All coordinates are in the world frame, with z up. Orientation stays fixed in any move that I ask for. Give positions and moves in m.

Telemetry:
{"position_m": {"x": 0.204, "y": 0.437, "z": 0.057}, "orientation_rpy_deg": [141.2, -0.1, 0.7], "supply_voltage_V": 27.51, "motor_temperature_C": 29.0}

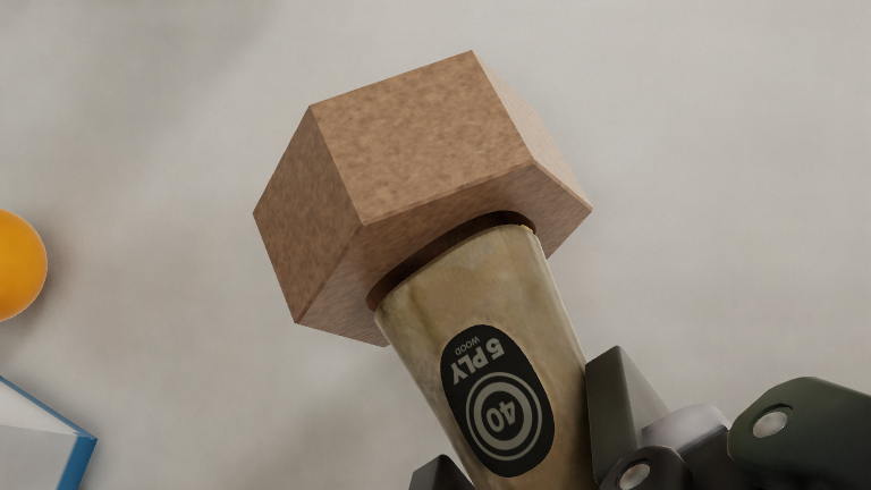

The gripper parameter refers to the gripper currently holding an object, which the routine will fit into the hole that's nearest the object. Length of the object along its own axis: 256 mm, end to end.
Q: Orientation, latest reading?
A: [141.2, -0.1, 0.7]
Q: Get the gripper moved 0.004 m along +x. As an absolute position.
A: {"x": 0.208, "y": 0.437, "z": 0.057}
